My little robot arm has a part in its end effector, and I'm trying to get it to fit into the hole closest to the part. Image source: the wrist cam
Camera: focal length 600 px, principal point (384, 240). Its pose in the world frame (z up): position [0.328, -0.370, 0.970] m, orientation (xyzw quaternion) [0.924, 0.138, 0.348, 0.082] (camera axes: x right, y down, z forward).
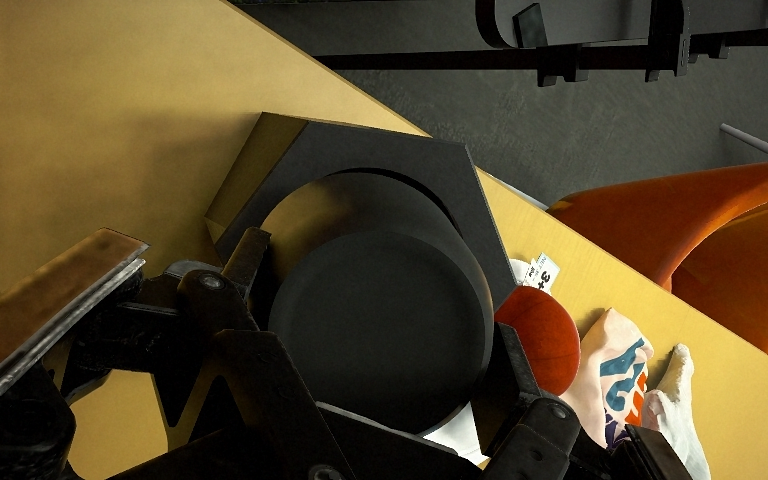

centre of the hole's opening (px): (368, 266)
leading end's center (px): (359, 282)
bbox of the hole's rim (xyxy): [268, 168, 466, 359]
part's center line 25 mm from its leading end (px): (364, 297)
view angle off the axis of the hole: 13°

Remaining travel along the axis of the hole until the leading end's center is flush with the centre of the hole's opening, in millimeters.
Can't tell exactly from nearly end-on: probably 13 to 39 mm. A side view would settle it.
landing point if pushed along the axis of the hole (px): (359, 265)

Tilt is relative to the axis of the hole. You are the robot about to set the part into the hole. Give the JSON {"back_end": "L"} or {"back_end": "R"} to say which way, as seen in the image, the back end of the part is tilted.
{"back_end": "R"}

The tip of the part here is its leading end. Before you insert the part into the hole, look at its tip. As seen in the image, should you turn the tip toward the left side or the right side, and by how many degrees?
The right side, 3 degrees

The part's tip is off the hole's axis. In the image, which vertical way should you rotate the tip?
Up

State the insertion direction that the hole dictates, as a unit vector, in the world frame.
[0.58, 0.11, -0.81]

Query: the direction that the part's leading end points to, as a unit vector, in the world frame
[0.56, 0.03, -0.83]
